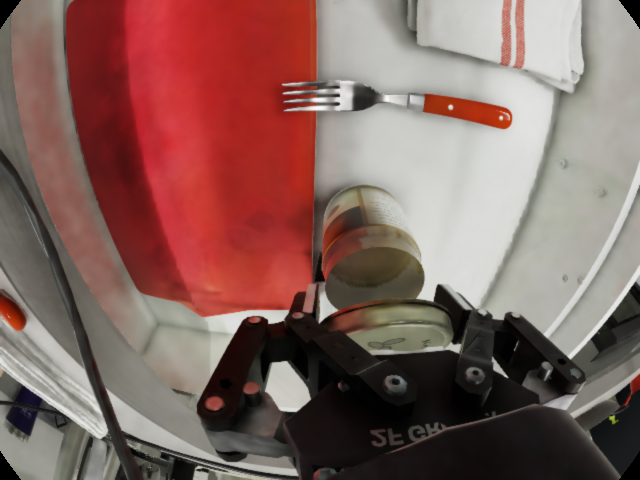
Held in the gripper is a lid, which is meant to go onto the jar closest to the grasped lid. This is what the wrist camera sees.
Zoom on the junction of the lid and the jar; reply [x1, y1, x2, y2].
[210, 180, 440, 410]
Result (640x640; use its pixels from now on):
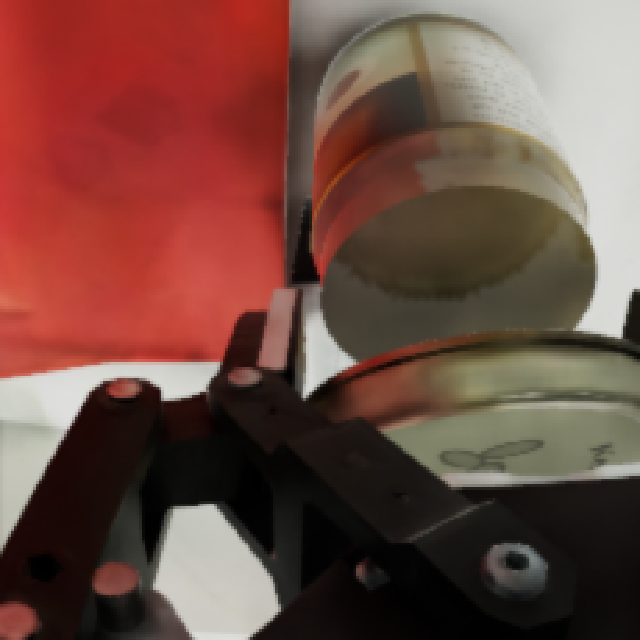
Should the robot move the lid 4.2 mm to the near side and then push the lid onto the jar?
Not yet. That move goes the wrong way. Swing the lid's back end 3° right and 11° to the near side, pivoting on its leading end. Shift the lid 4.2 mm to the far side. Then slide it straight on.
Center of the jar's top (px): [461, 299]
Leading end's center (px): [485, 424]
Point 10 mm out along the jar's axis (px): [466, 330]
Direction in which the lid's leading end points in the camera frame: [0.03, -0.73, 0.68]
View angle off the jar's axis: 47°
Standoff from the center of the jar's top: 39.0 mm
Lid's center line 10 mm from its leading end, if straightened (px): [491, 466]
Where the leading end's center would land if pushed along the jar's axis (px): [462, 286]
